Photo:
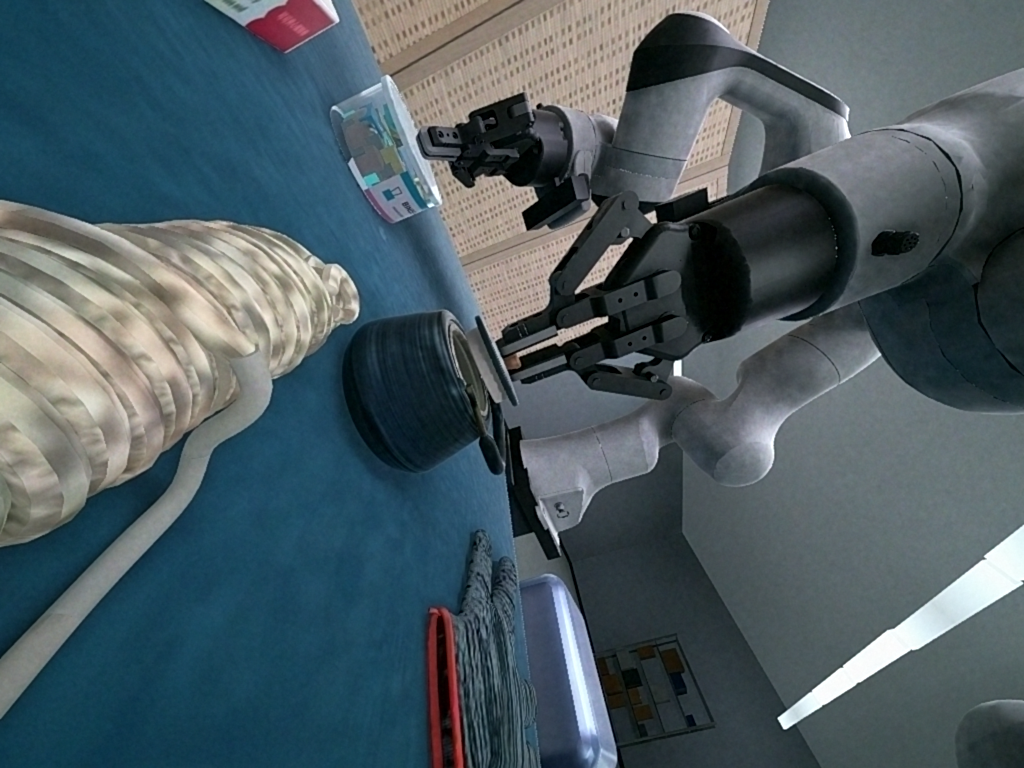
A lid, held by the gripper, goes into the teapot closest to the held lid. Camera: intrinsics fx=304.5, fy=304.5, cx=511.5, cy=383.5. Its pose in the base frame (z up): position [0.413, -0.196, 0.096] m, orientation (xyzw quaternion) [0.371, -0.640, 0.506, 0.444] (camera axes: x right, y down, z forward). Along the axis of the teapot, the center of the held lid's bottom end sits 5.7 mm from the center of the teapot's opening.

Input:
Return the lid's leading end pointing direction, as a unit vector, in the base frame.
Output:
[-0.06, 0.11, -0.99]
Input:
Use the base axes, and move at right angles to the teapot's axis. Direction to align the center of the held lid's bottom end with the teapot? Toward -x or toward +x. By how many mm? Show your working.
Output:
Move toward the bottom of the picture ≈ -1.1 mm, along [-0.99, 0.11, 0.00]
Move further from the camera ≈ -4.3 mm, along [-0.11, -0.99, 0.00]
x: -1.1 × -0.99 + -4.3 × -0.11 = 1.6 mm
Answer: +x, 1.6 mm
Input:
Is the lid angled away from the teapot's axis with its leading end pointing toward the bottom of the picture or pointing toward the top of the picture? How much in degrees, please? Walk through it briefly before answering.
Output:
Leading end at [481, 368]
10 mm back along its center line: [495, 361]
If it were straight, that would be at [495, 363]
The difference has a component of 1.2 px toward the top of the picture
At about 1.59 px/mm, that's 1.2 / 1.59 = 0.8 mm
Its back end leans asin(0.8 / 10) = 5° that way, so its leading end points toward the bottom of the picture
Answer: Down, 5 degrees
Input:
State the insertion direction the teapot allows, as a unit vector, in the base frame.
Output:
[0.00, 0.00, -1.00]
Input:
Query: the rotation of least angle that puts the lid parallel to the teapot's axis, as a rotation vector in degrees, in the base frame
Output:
[-6, -4, 0]
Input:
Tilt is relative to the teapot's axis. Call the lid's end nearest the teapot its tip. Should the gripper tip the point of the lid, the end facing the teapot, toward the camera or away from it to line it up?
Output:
Away from it
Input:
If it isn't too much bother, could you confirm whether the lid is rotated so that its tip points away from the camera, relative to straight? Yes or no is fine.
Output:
No
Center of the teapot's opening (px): [470, 369]
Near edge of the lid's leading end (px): [478, 369]
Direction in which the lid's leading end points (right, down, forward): [-0.92, 0.40, 0.00]
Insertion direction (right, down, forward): [-0.94, 0.32, 0.09]
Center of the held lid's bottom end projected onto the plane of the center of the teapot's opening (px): [472, 371]
